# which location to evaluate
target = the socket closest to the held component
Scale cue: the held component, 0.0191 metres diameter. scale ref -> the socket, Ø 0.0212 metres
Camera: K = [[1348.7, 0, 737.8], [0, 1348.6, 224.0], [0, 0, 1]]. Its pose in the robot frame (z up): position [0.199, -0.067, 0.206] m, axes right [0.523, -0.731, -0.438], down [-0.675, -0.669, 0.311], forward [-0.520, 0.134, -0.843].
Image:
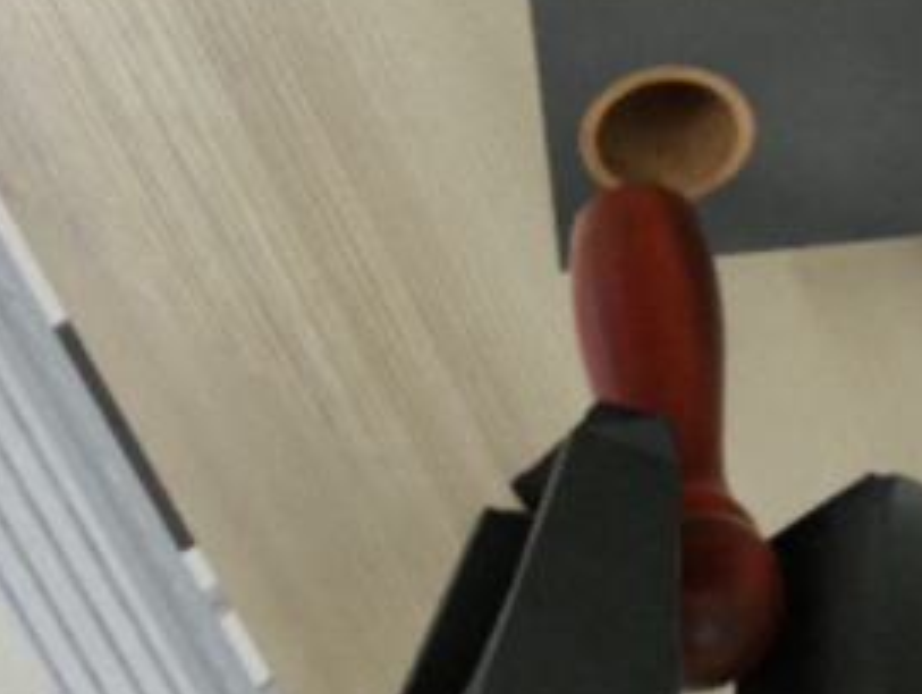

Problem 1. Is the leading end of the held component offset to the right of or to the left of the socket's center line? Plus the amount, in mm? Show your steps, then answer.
Leading end at (637, 235), socket at (667, 137)
Gap along the axis ≈ 19.4 mm
Pushed straight in, it lands at (624, 144)
Its miss has a component of 43.8 px to the left
Scale that way ≈ 6.82 px/mm
Offset = 43.8 / 6.82 = 6.4 mm
Answer: 6.4 mm left
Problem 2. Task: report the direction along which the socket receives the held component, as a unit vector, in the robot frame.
[0.00, 0.66, -0.75]
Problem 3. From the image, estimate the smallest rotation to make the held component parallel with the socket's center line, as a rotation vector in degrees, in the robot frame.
[5, -6, -5]
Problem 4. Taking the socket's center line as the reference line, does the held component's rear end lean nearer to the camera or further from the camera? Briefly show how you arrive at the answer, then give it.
If it were straight, the held component would be seen about 43° from end-on
It's seen about 34° from end-on
Its rear end leans 43 - 34 = 9° nearer to the camera, so its leading end points further from the camera
Answer: Nearer
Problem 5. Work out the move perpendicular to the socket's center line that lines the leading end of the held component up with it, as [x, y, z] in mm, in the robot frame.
[3.8, -3.9, -3.4]
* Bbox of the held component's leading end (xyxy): [570, 178, 702, 288]
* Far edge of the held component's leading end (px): (646, 287)
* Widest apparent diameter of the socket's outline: 144 px
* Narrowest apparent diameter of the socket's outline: 111 px
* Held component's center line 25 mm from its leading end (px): (654, 350)
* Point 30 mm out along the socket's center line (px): (693, 282)
